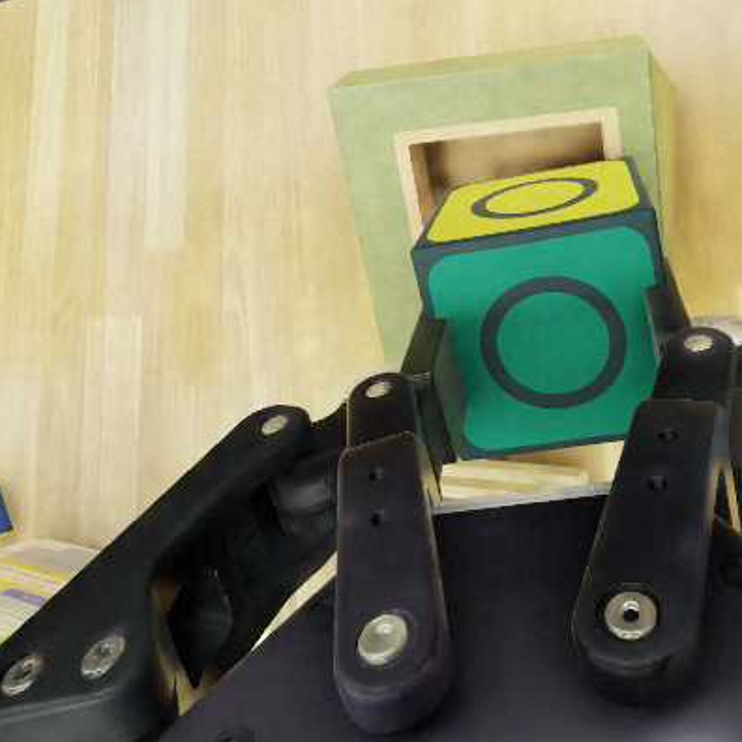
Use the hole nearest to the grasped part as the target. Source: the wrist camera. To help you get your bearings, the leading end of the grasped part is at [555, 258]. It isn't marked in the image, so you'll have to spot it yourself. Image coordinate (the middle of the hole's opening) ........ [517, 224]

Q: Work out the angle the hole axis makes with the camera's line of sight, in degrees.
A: 23
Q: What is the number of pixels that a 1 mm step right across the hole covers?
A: 3.4
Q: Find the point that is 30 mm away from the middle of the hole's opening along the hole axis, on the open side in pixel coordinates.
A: [514, 268]
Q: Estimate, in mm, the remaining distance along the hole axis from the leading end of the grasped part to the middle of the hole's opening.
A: 5.8 mm
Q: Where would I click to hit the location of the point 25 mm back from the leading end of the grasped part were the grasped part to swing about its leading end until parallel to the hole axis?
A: [556, 299]
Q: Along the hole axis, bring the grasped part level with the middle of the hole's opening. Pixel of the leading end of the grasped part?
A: [555, 250]
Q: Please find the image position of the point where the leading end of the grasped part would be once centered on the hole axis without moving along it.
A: [517, 231]
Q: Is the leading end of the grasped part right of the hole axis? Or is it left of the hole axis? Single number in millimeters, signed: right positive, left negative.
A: 11.2
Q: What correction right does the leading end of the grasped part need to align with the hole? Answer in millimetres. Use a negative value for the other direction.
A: -11.2
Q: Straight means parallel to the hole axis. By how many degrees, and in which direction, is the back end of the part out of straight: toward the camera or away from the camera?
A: 5°, toward the camera
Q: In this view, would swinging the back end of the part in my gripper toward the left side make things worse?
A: Yes
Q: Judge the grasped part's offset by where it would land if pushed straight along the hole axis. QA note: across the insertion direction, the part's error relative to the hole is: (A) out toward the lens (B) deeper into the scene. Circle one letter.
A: B
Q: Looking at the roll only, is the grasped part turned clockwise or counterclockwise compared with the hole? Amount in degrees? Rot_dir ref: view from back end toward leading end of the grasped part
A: 4° counterclockwise
